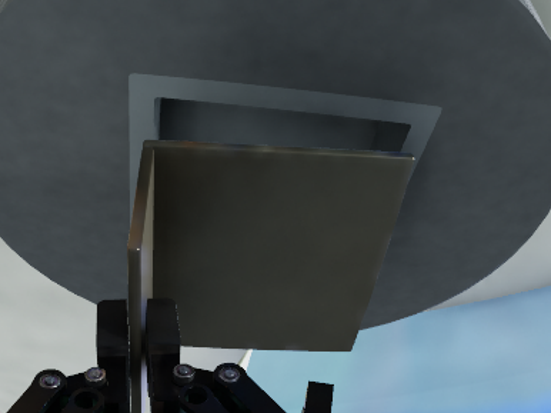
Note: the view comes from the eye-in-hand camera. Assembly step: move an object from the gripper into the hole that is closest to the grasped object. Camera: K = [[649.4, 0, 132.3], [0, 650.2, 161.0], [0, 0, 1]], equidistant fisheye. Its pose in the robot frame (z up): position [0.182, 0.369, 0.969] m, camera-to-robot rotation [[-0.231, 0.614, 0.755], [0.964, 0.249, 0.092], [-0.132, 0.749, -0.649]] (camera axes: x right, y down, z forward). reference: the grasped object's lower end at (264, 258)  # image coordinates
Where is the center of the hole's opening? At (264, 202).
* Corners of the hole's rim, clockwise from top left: (154, 96), (412, 124), (341, 278), (148, 260)
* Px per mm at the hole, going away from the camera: 1.9
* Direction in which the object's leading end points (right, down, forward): [0.10, -0.59, 0.80]
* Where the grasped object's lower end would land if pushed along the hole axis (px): (265, 184)
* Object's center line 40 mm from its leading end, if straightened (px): (260, 388)

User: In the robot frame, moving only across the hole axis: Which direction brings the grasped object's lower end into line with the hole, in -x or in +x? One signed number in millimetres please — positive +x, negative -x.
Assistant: 9

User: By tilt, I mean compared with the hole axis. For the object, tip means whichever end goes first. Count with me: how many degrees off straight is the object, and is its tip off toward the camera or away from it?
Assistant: 12 degrees, away from the camera.

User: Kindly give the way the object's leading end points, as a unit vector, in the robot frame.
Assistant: [0.22, 0.02, -0.98]

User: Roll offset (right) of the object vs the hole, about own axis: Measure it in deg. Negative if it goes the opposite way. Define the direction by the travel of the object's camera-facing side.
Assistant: -2

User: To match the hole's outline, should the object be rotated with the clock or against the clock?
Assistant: with

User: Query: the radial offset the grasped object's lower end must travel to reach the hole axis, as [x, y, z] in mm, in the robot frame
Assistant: [8.6, 3.3, 0.0]

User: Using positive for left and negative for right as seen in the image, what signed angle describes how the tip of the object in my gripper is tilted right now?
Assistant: 4°

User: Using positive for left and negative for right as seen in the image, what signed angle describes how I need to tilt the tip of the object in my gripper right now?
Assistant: -4°

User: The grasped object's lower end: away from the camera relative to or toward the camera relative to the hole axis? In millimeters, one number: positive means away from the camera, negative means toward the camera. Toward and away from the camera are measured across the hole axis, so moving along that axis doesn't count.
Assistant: -9

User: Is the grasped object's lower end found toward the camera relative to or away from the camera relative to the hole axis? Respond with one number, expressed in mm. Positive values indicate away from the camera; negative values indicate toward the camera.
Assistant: -9
